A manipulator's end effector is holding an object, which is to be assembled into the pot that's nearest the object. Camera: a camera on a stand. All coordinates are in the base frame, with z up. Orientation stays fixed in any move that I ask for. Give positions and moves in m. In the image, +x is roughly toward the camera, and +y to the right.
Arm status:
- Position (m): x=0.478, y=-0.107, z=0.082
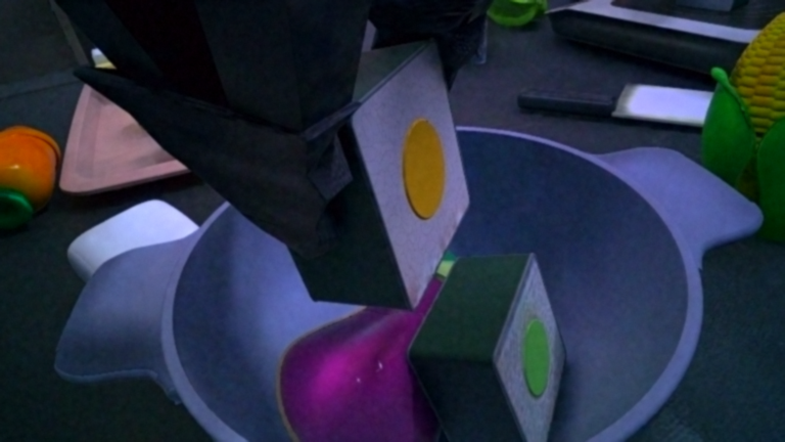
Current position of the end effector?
x=0.478, y=-0.107, z=0.082

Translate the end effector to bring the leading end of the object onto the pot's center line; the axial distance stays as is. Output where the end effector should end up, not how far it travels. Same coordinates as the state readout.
x=0.468, y=-0.103, z=0.082
